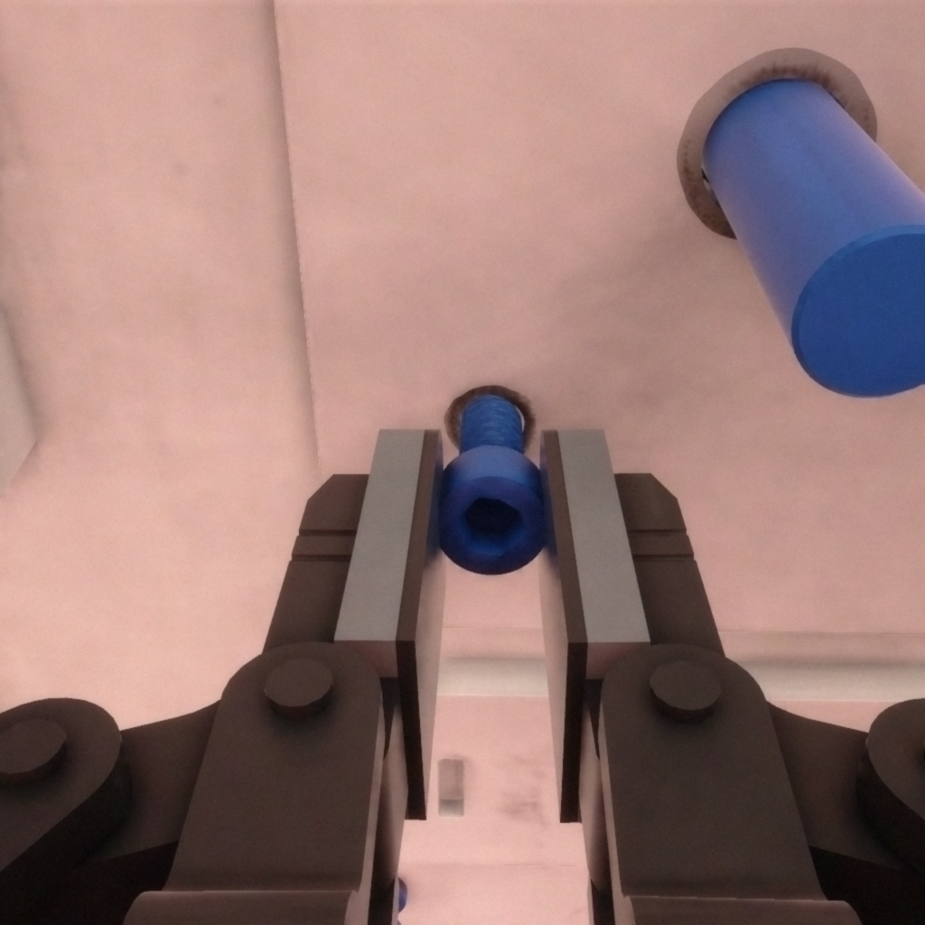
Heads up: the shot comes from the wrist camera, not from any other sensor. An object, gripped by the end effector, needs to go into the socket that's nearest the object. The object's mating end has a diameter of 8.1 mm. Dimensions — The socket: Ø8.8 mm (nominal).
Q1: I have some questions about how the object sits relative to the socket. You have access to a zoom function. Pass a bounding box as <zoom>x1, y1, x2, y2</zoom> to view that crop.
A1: <zoom>350, 380, 630, 660</zoom>
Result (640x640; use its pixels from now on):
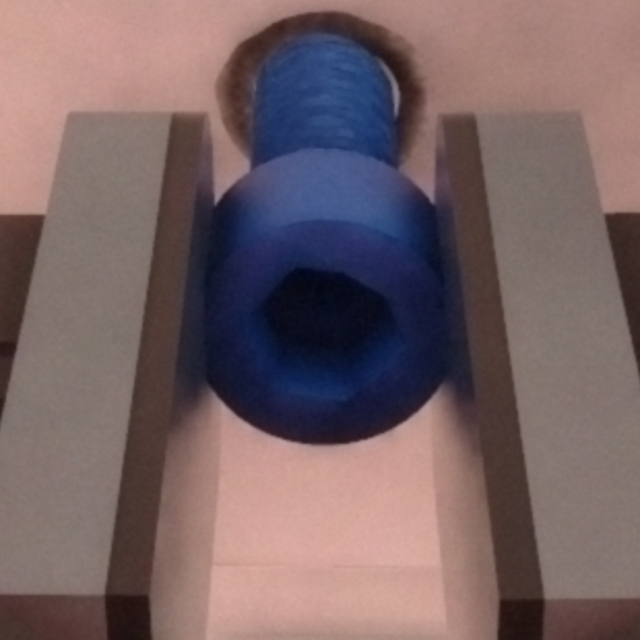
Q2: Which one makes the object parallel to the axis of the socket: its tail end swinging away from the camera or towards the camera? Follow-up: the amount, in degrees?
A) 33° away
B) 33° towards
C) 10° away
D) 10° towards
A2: C
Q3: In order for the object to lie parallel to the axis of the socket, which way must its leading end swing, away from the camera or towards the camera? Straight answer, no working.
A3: Towards
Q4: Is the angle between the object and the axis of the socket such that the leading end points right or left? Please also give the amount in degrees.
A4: 0°
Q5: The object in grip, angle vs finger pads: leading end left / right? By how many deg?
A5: 0°
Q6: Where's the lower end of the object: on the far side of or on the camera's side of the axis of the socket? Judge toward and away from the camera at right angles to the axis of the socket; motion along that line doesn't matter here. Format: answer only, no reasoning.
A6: Camera's side
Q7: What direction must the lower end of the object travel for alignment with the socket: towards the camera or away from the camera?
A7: Away
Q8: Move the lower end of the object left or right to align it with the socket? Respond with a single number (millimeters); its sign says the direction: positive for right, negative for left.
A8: 0
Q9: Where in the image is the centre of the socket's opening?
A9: [325, 101]
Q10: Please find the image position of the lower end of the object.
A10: [323, 98]
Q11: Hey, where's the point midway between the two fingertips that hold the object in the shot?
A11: [322, 349]
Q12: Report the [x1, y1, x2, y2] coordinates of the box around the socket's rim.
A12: [252, 39, 398, 162]
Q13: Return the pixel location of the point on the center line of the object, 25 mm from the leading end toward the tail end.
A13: [324, 306]
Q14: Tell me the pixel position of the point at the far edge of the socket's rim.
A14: [326, 162]
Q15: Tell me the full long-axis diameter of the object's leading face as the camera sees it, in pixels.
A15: 139 px
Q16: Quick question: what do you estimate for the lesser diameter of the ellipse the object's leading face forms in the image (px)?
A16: 127 px
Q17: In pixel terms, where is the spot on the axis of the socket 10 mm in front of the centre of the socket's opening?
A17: [327, 200]
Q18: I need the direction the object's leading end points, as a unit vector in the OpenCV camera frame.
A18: [0.02, -0.44, 0.90]
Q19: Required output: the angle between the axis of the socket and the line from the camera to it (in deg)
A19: 34°
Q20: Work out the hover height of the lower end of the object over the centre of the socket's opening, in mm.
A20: 3 mm
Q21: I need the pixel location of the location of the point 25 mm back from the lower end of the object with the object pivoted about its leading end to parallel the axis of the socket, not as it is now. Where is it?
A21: [327, 376]
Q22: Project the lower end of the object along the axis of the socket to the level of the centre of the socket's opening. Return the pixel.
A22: [323, 74]
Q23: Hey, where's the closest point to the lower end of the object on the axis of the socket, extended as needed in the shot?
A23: [326, 125]
